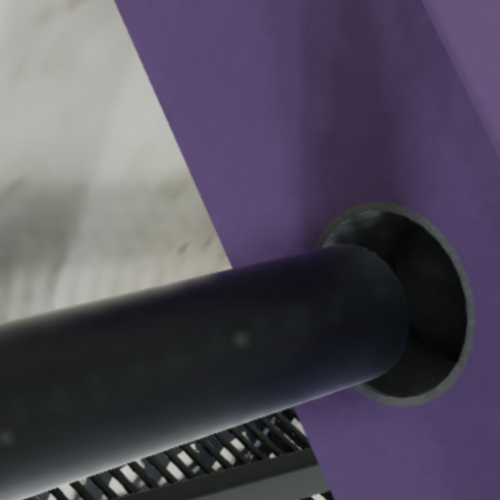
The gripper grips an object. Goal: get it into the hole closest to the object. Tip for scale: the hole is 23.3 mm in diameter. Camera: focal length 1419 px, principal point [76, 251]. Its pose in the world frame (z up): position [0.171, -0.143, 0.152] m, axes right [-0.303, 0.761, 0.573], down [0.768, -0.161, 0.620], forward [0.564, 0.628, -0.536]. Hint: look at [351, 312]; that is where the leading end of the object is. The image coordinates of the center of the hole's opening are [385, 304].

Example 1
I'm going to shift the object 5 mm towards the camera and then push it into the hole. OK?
No. Tilt the object's back end 3 deg away from the camera, pivoting on its leading end. Then make that move, and guide it straight in.
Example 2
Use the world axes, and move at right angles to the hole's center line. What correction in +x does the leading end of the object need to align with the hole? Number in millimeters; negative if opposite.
-4
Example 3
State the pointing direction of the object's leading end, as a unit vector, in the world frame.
[0.04, 1.00, -0.03]
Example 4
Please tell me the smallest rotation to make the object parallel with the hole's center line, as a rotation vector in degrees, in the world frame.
[2, 0, 2]
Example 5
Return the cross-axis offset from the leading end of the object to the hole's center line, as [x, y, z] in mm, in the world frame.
[-3.8, 0.0, 3.2]
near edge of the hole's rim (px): [461, 282]
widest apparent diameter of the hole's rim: 191 px
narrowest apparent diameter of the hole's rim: 149 px
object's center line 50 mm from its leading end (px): [55, 397]
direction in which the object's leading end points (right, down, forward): [0.73, -0.14, 0.67]
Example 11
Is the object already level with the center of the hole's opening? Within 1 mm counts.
yes
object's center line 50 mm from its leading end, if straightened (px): [41, 402]
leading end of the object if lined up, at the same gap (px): [381, 306]
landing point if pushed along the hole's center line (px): [355, 310]
